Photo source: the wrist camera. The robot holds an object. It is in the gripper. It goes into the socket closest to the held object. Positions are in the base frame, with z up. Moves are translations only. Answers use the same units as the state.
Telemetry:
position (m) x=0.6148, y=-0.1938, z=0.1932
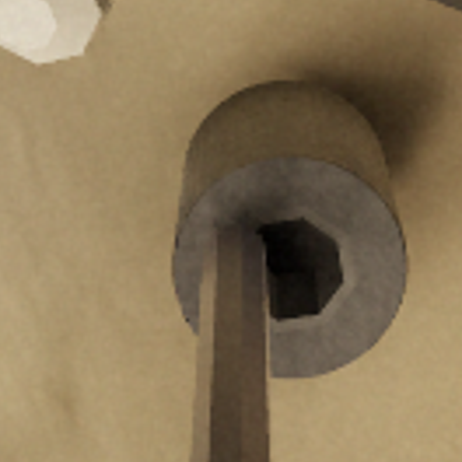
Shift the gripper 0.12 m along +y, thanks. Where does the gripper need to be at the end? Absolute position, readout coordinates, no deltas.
x=0.6148, y=-0.0738, z=0.1932
